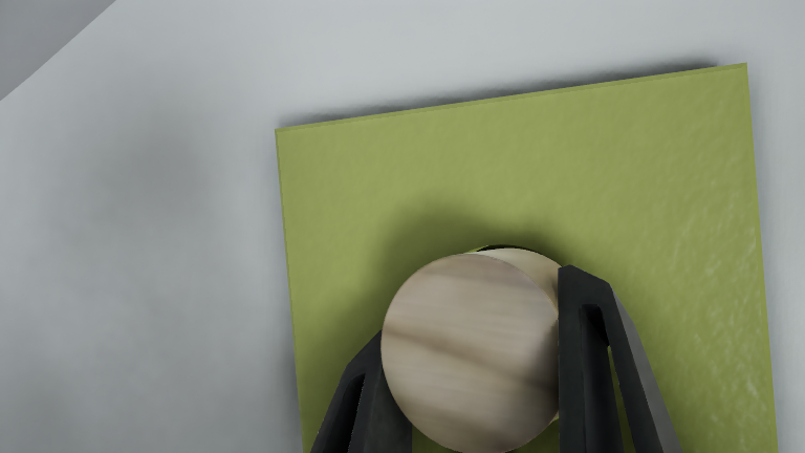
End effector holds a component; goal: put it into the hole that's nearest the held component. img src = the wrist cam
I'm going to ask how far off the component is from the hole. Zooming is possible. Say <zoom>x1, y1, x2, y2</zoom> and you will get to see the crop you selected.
<zoom>290, 33, 710, 453</zoom>
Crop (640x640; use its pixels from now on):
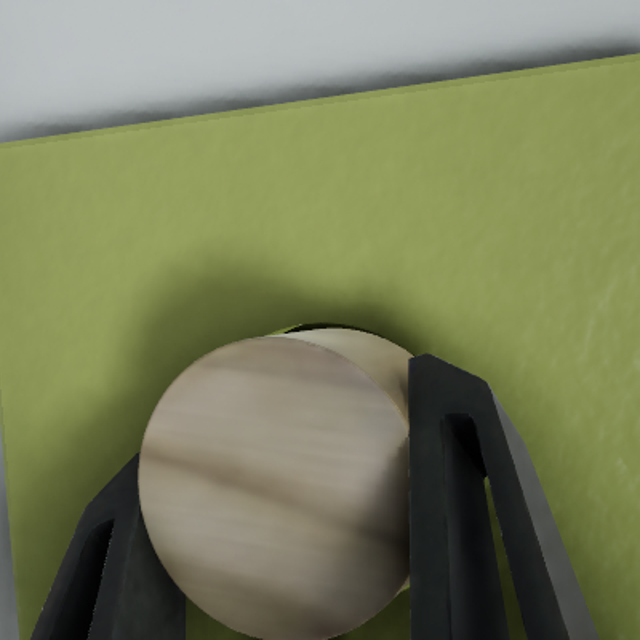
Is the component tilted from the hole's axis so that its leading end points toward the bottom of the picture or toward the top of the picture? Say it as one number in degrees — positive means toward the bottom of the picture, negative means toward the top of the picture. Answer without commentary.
+1.4
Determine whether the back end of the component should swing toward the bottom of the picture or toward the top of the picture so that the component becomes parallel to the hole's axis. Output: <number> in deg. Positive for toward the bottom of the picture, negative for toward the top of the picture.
+1.4
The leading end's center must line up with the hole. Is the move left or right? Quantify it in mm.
3.6 mm left
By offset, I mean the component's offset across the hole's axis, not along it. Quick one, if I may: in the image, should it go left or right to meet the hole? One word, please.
left
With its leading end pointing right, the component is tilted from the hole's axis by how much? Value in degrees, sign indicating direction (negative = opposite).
+4.6
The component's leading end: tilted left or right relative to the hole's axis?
Right
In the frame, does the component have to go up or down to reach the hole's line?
It has to go down in the frame.
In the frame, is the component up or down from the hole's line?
It's up from the line in the frame.
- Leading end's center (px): [337, 459]
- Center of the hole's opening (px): [325, 464]
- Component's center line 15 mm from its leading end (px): [294, 480]
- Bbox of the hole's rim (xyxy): [192, 323, 470, 606]
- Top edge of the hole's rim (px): [326, 322]
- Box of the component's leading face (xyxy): [216, 329, 470, 591]
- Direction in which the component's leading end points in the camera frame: [0.43, -0.02, 0.90]
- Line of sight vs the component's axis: 19.5 degrees
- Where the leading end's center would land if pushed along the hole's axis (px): [353, 446]
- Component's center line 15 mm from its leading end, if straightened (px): [305, 484]
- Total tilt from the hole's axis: 4.8 degrees
